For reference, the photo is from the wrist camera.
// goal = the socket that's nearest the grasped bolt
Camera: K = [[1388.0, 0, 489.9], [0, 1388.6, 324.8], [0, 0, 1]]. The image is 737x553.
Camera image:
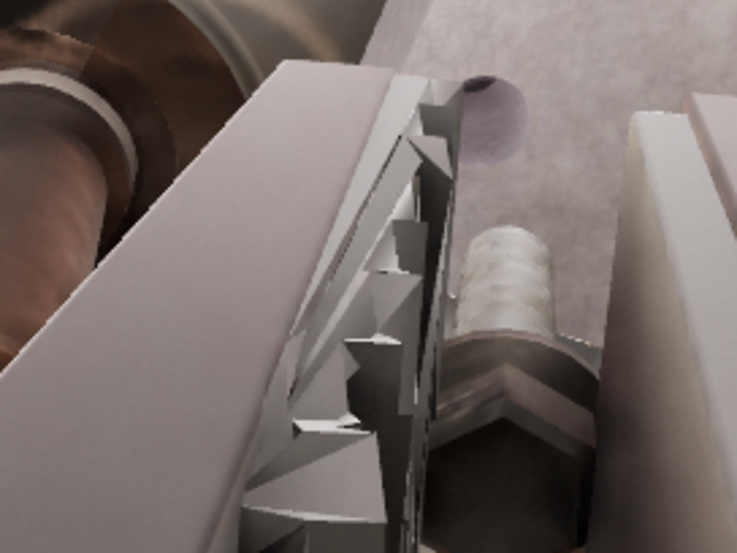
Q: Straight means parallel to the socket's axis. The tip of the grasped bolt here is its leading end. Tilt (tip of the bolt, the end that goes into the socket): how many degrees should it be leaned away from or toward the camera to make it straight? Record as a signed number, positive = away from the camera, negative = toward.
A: -9°

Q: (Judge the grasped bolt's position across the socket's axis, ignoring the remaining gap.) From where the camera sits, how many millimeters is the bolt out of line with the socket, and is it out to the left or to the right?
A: 1 mm, to the left

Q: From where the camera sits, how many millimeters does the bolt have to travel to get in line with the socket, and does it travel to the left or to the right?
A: 1 mm, to the right

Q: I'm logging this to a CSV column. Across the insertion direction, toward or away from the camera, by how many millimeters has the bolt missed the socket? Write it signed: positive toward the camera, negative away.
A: -3

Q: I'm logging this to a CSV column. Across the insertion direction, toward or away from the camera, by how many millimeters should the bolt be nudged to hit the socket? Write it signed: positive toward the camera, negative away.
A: 3

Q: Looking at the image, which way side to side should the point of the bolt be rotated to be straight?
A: Left
